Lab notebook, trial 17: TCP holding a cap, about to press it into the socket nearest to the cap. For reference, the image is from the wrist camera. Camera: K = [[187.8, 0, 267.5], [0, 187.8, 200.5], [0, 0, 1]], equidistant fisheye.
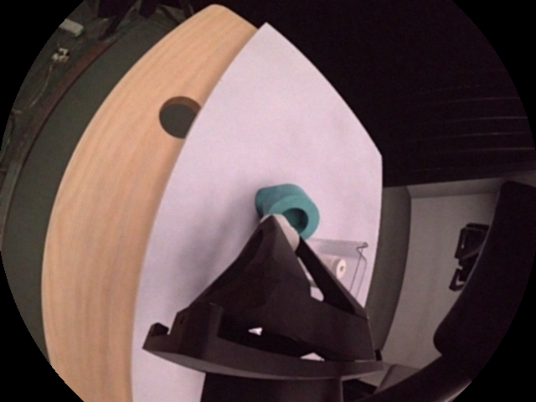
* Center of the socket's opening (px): (293, 222)
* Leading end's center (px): (273, 227)
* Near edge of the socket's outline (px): (289, 208)
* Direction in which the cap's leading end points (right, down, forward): [-0.16, -0.30, 0.94]
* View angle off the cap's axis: 28°
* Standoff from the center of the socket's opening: 3.6 mm
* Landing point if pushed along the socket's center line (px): (272, 224)
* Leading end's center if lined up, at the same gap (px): (294, 224)
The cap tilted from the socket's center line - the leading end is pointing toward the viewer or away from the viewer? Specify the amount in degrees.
Away, 3°
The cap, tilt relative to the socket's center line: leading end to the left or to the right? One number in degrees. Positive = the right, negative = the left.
-5
